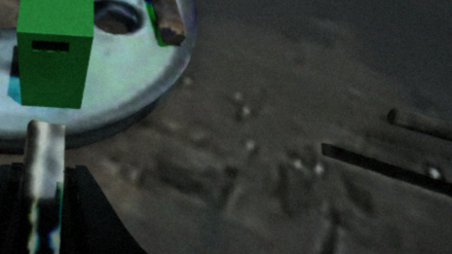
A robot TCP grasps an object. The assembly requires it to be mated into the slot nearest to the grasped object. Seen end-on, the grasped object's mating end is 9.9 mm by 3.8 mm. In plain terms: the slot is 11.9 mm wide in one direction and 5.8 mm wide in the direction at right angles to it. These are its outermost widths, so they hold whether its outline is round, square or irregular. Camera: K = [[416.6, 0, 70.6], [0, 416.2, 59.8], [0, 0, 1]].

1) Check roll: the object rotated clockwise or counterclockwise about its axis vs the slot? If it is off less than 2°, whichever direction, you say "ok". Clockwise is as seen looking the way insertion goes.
Clockwise
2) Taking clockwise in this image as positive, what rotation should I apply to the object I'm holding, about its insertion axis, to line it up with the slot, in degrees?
-20°
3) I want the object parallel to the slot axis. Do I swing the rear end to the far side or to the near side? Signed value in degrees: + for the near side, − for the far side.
6
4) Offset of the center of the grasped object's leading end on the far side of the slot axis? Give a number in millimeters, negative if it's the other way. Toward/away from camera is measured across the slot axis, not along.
-6
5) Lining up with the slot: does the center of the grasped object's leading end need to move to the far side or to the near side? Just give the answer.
Far side
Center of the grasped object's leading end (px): (46, 124)
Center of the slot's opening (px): (50, 46)
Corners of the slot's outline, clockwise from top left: (31, 40), (69, 42), (68, 53), (32, 51)
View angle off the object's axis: 70°
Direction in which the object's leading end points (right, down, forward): [0.04, -0.87, 0.49]
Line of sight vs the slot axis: 53°
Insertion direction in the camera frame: [0.03, -0.82, 0.57]
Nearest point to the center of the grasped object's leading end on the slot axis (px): (44, 134)
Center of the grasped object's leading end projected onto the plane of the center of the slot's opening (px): (53, 34)
